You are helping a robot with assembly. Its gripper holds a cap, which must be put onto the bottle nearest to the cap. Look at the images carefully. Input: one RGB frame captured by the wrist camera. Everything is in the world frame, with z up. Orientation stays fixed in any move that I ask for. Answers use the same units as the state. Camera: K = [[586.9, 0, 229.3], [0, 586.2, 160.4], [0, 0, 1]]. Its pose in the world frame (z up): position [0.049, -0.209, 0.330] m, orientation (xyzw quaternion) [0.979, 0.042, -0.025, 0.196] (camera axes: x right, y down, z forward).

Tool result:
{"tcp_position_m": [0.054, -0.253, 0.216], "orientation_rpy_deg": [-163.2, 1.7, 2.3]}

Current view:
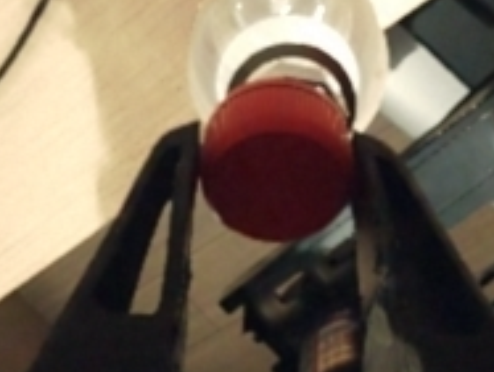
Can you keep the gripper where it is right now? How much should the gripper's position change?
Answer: [0.000, 0.000, 0.000]
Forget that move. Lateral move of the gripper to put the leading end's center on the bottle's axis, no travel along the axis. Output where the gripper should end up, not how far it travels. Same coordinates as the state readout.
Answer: [0.058, -0.252, 0.216]
